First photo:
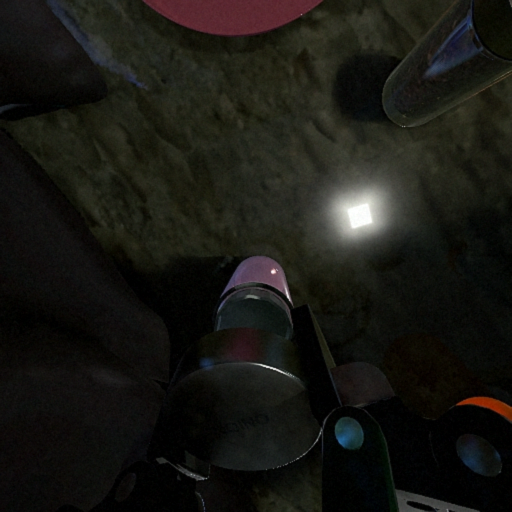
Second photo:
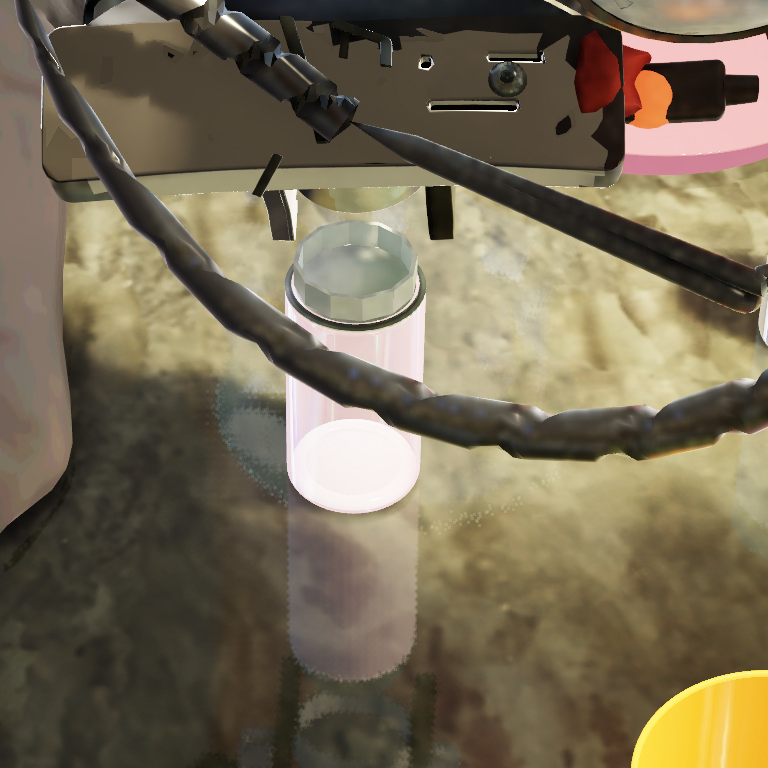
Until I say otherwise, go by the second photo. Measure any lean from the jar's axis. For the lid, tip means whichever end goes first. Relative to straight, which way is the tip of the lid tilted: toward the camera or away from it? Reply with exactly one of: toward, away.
away
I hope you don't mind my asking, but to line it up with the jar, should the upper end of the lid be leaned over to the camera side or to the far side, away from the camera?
Far side
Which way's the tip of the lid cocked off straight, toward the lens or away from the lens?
Away
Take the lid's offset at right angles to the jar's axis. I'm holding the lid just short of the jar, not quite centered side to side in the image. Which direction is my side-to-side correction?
Leftward.
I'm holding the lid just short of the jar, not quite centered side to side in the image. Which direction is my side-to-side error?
Rightward.
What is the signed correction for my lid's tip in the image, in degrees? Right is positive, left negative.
-4.9°
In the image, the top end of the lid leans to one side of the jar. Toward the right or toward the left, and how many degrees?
Toward the left, 4.9°
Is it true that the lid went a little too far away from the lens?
Yes
